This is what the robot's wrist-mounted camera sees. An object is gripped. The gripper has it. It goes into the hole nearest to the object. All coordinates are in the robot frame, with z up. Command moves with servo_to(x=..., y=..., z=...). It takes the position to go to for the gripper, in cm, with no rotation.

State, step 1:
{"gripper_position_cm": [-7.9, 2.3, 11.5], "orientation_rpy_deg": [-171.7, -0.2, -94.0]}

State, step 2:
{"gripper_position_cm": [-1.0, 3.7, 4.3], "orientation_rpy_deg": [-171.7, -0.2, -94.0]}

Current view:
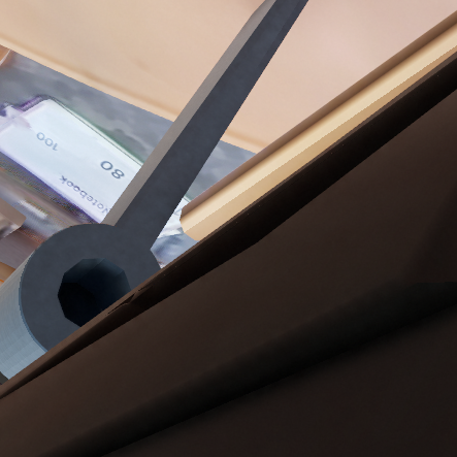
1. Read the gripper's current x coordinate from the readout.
-1.0 cm
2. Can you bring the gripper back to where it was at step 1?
servo_to(x=-7.9, y=2.3, z=11.5)
